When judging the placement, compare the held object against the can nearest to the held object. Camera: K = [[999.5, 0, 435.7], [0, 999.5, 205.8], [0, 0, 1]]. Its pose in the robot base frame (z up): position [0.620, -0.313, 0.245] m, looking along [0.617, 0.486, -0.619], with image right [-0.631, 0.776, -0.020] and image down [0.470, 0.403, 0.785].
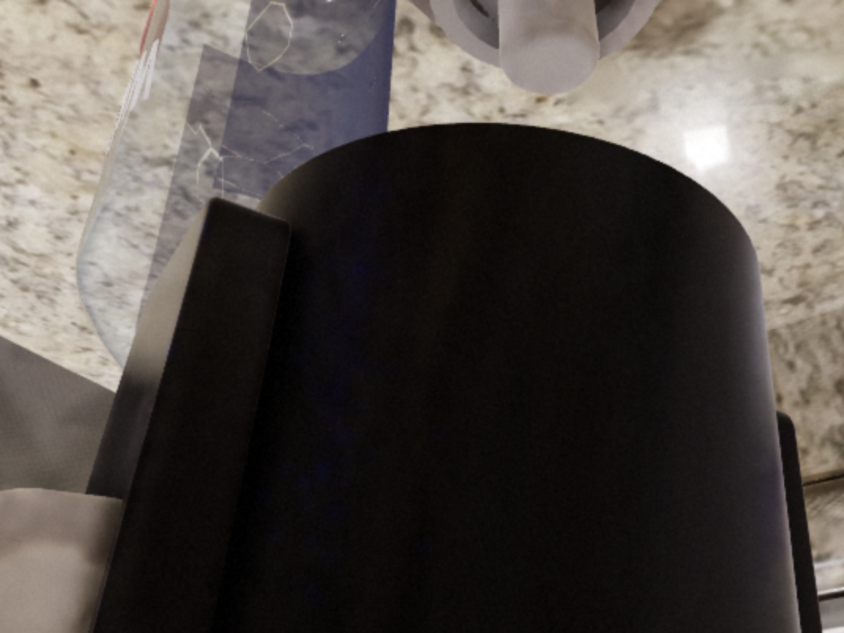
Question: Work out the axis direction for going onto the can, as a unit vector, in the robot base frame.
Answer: [0.00, 0.00, -1.00]
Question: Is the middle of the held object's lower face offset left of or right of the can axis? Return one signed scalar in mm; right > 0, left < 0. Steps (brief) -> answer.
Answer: Leading end at [495, 288], can at [550, 64]
Gap along the axis ≈ 31.1 mm
Pushed straight on, it lands at [491, 73]
Its miss has a component of 59.3 px left
Scale that way ≈ 8.34 px/mm
Offset = 59.3 / 8.34 = 7.1 mm
Answer: -7.1
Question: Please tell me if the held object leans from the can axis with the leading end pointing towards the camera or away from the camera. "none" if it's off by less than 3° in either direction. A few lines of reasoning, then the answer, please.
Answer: If it were straight, the held object would be seen about 56° from end-on
It's seen about 58° from end-on
Its rear end leans 58 - 56 = 2° away from the camera, so its leading end points towards the camera
Answer: none
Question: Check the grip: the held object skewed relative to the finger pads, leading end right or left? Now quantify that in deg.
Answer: 0°
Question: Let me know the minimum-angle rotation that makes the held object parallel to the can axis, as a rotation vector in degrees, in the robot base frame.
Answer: [-2, -4, 0]
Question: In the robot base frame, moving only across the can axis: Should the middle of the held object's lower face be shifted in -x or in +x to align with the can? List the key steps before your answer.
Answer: Move right ≈ 7.1 mm, along [-0.70, 0.71, 0.00]
Move away from the camera ≈ -1.0 mm, along [0.71, 0.70, 0.00]
x: 7.1 × -0.7 + -1.0 × 0.71 = -5.7 mm
Answer: -x
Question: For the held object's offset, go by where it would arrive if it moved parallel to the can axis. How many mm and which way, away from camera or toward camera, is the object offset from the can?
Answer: 1.0 mm away from the camera.
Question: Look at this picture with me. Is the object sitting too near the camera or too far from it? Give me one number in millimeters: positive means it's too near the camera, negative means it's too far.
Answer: -1.0 mm
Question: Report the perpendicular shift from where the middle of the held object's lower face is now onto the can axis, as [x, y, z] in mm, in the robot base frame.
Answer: [-5.7, 4.4, 0.0]
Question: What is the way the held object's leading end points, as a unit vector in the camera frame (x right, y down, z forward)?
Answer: [0.09, -0.80, 0.59]
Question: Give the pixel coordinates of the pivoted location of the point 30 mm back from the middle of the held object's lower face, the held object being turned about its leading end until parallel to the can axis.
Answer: [501, 589]
